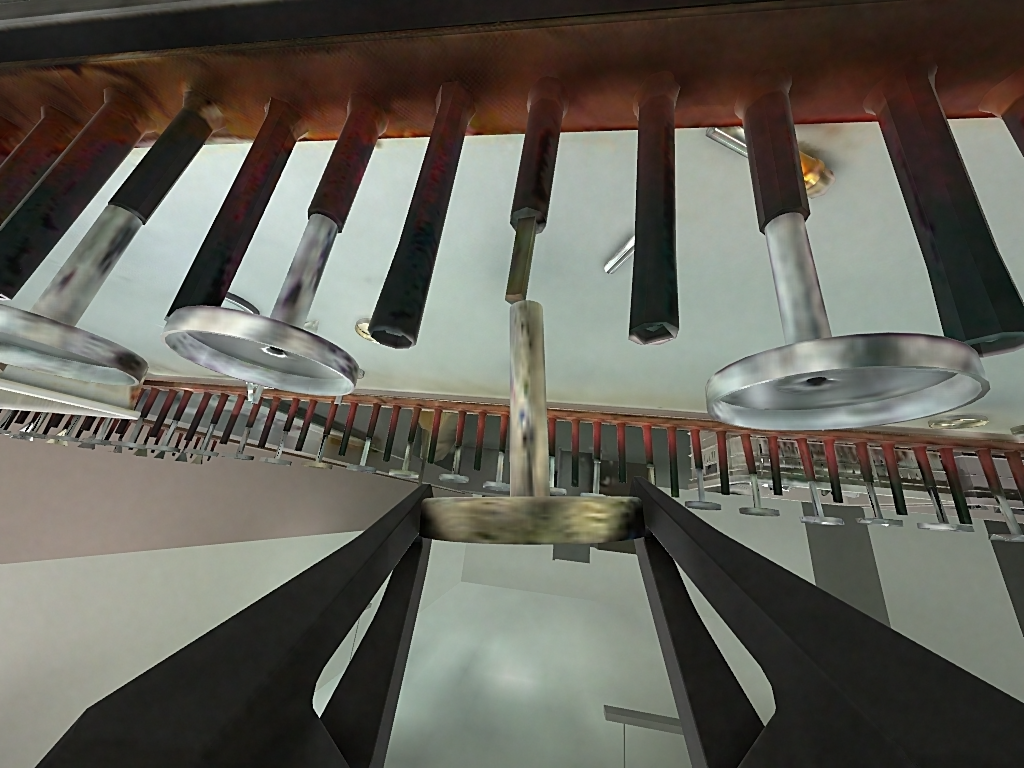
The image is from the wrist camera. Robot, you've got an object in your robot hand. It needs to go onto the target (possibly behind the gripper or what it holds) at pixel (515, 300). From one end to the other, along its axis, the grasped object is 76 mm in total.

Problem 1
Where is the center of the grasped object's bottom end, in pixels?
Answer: (526, 309)

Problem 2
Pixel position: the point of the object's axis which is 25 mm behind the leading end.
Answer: (527, 372)

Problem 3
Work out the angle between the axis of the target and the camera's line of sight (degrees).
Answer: 56

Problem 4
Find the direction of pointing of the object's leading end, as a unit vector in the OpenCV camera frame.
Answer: [0.00, -0.95, 0.33]

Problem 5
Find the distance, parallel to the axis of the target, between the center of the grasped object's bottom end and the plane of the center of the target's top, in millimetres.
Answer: 6.7 mm

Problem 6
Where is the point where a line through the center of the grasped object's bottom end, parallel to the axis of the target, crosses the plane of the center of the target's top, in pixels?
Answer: (527, 294)

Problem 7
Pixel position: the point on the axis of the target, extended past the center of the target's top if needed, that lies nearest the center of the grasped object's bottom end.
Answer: (513, 315)

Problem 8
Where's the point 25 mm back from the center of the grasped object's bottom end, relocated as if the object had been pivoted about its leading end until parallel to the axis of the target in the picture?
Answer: (519, 371)

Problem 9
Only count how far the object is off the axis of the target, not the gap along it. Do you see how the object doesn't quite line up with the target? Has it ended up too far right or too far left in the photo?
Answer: It's ended up too far right.

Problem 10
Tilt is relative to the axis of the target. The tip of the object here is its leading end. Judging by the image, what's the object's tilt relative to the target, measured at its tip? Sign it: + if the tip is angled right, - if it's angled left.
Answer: -6°

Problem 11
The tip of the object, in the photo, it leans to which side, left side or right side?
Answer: left

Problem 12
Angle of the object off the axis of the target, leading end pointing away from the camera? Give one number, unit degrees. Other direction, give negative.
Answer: -1

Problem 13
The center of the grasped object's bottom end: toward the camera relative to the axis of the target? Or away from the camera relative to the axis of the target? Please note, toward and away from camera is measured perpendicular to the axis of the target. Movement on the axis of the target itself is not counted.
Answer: toward

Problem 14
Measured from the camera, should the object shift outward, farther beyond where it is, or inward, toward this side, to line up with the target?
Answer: Outward
